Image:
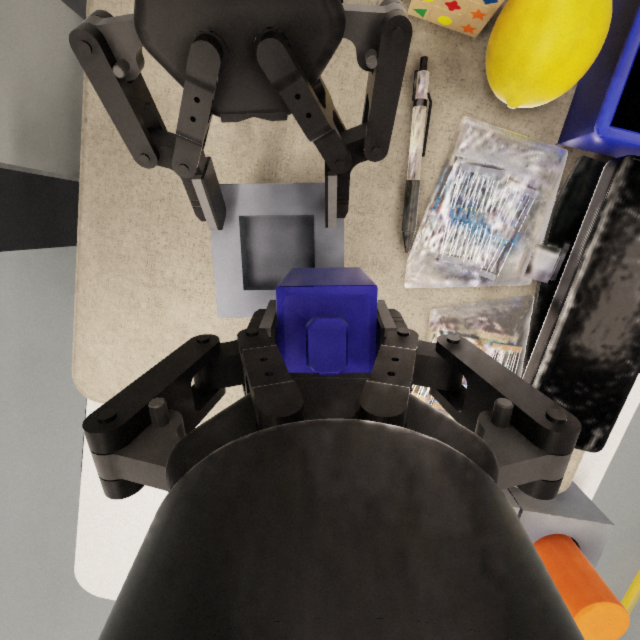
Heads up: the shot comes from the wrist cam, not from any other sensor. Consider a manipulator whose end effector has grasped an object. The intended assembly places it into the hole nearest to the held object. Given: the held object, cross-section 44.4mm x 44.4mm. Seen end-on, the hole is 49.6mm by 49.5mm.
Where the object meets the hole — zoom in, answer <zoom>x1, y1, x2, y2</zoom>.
<zoom>180, 200, 460, 480</zoom>
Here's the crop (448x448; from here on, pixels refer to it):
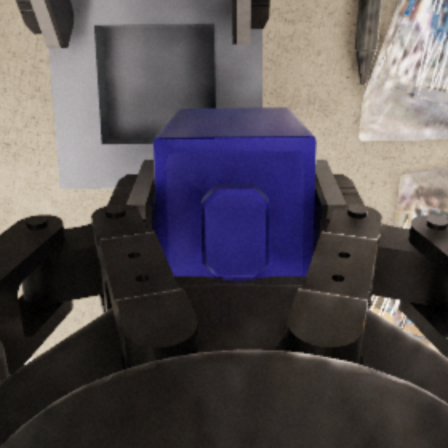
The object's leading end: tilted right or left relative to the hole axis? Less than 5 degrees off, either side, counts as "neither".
neither
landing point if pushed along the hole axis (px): [234, 156]
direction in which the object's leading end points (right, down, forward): [0.01, -0.24, 0.97]
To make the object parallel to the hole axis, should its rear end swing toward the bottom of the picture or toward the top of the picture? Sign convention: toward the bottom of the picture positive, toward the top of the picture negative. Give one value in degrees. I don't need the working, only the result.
0
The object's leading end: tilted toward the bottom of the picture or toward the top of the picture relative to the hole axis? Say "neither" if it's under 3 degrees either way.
neither
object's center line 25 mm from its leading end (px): [234, 175]
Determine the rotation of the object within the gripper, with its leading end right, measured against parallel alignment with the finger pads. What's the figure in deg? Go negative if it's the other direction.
1
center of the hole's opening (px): [156, 85]
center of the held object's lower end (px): [234, 162]
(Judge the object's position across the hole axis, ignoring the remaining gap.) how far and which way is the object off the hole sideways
33 mm right
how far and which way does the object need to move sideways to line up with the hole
33 mm left
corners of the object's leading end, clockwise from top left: [177, 108], [289, 107], [288, 214], [181, 215]
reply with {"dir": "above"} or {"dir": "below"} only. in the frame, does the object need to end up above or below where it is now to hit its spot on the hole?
{"dir": "above"}
